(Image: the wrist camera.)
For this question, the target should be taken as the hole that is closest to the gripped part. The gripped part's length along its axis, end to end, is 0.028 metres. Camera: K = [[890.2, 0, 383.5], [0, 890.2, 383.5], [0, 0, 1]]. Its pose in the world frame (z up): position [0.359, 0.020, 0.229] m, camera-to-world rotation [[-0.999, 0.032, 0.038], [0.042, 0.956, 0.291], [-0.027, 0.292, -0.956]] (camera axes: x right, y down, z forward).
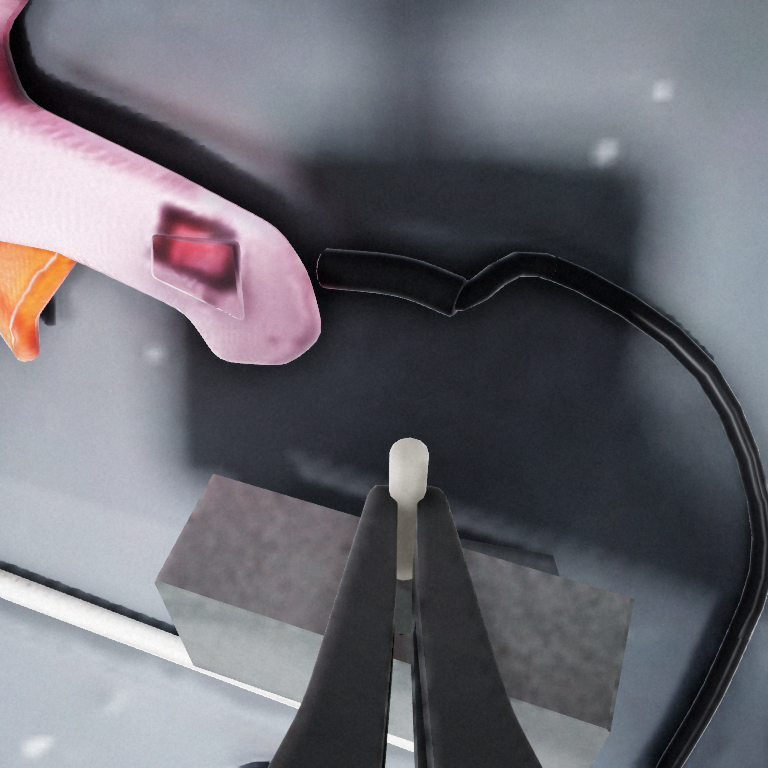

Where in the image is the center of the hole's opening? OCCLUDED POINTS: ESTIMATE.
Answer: (401, 611)
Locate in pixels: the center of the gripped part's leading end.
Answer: (403, 567)
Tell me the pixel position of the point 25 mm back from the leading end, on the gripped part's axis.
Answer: (408, 465)
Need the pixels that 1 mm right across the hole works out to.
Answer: 6.7
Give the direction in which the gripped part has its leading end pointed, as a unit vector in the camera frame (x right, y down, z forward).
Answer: [-0.01, 0.64, 0.77]
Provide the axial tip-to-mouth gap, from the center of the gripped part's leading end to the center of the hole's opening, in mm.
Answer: 11.3 mm
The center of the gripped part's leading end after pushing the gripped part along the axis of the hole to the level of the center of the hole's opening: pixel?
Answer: (403, 601)
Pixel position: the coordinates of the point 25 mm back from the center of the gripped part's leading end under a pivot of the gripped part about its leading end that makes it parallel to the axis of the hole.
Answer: (405, 470)
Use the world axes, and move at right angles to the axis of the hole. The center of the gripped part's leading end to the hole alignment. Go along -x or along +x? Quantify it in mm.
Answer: +x, 0.2 mm
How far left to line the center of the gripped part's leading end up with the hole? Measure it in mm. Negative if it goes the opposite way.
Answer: +0.2
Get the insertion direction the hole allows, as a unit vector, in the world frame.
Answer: [0.04, 0.82, -0.57]
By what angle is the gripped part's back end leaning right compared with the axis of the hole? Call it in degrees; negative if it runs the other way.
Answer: +1
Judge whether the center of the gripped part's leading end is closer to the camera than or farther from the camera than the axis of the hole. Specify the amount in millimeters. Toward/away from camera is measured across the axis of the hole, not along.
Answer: Farther, 1.6 mm
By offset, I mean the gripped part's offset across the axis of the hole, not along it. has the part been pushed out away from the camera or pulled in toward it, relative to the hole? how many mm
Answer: pushed out away from the camera, 1.6 mm
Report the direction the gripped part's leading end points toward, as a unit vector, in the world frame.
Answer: [0.06, 0.84, -0.55]
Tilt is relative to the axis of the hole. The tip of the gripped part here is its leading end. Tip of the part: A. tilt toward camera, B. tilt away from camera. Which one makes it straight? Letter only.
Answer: B
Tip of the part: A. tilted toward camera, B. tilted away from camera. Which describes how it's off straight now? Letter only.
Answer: A
